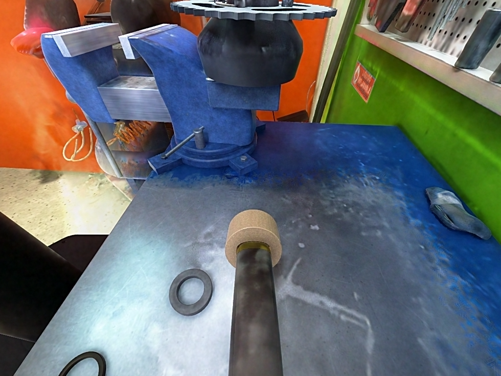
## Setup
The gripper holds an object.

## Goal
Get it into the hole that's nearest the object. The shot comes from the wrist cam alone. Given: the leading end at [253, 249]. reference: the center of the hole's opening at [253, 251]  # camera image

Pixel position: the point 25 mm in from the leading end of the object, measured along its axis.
[254, 270]

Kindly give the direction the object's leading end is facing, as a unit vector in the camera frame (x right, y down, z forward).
[0.00, -0.38, 0.93]

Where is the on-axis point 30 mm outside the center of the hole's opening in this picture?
[253, 277]

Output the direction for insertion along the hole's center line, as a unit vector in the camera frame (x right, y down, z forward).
[0.00, -0.37, 0.93]

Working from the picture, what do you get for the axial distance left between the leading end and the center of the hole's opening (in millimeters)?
0

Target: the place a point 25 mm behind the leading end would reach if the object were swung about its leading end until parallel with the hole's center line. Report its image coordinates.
[254, 270]

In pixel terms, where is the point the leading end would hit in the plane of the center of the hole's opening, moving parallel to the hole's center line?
[253, 249]
